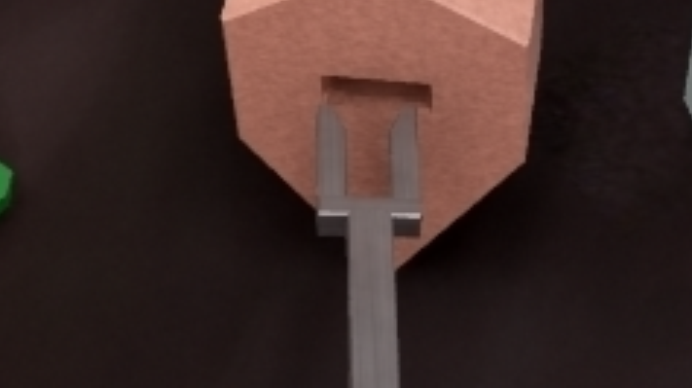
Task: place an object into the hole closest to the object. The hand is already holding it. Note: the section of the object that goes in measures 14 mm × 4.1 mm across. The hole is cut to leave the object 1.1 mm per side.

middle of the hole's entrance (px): (376, 94)
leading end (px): (366, 115)
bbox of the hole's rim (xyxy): [320, 74, 432, 114]
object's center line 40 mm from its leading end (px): (372, 325)
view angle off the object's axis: 42°
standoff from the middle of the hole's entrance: 7.4 mm
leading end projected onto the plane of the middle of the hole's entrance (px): (374, 77)
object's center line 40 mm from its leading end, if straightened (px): (318, 344)
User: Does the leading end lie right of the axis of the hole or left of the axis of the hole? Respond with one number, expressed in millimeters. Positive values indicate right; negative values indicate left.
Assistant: -0.8
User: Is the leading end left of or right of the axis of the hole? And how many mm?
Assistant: left, 0.8 mm
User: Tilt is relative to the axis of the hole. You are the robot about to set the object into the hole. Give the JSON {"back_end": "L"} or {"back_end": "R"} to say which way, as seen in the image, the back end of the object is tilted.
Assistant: {"back_end": "R"}
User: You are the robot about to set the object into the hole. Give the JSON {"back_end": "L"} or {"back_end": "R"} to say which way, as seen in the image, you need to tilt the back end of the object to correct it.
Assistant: {"back_end": "L"}
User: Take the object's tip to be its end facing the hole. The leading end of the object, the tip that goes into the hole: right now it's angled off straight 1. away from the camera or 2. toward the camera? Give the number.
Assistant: 1
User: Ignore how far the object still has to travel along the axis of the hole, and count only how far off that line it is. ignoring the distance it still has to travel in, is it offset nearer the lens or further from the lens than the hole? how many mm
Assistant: nearer the lens, 3.4 mm
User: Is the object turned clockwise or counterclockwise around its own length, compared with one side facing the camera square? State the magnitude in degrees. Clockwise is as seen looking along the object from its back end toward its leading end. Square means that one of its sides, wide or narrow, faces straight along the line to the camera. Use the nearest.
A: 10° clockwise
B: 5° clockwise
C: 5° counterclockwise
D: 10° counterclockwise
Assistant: B
